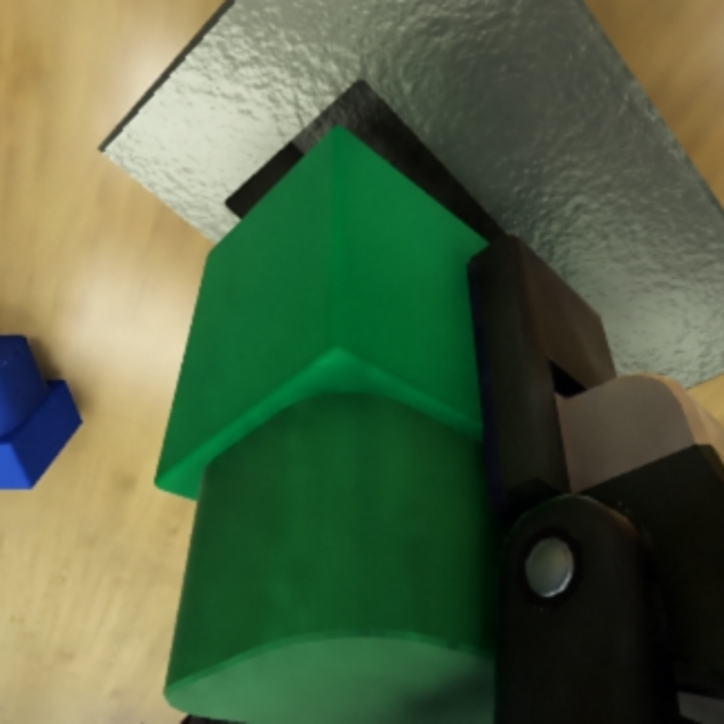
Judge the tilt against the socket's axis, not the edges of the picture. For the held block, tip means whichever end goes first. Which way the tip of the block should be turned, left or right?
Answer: It should be turned to the right.
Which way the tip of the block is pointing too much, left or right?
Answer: It points too much to the left.
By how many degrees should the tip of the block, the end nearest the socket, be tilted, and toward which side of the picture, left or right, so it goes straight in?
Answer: 7° to the right
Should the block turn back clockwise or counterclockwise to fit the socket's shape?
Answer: clockwise
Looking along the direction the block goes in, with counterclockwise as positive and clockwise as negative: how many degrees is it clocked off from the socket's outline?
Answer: 4°
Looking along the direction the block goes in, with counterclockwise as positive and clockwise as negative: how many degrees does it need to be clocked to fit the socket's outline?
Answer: -4°
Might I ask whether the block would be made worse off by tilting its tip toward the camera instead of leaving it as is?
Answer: Yes
